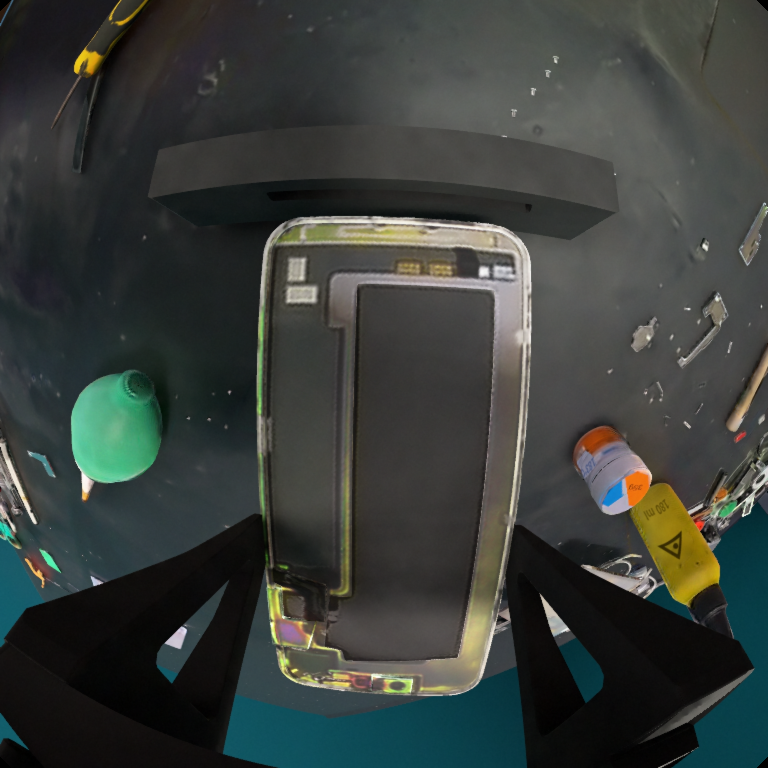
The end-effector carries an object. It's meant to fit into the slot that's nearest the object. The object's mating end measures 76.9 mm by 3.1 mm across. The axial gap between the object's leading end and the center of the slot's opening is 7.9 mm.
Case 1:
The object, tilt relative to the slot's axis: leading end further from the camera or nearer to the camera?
Further
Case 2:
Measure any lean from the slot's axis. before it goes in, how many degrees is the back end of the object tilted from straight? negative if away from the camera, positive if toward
+1.6°
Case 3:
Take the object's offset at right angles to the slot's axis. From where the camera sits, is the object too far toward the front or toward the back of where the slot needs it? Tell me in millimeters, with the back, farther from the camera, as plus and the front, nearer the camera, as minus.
-3.0 mm
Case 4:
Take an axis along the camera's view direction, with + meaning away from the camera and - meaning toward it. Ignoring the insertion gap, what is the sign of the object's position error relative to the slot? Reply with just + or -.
-
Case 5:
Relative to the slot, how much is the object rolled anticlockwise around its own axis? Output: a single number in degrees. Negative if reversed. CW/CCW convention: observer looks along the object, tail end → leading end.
1.0
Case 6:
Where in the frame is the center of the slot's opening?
(400, 195)
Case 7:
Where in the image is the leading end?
(400, 215)
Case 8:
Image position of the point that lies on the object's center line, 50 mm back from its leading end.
(391, 393)
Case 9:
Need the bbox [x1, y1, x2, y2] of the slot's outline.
[265, 192, 536, 213]
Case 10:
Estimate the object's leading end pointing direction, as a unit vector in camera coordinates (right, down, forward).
[0.05, -1.00, -0.06]
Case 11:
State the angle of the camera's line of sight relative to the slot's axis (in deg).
65.4°
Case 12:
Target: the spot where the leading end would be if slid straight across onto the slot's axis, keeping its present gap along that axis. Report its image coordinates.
(399, 219)
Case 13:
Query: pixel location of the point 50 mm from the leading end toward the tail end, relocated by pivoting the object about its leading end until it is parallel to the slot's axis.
(392, 393)
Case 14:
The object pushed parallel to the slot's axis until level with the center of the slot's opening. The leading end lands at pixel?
(401, 191)
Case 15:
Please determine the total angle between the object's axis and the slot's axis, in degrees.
1.6°
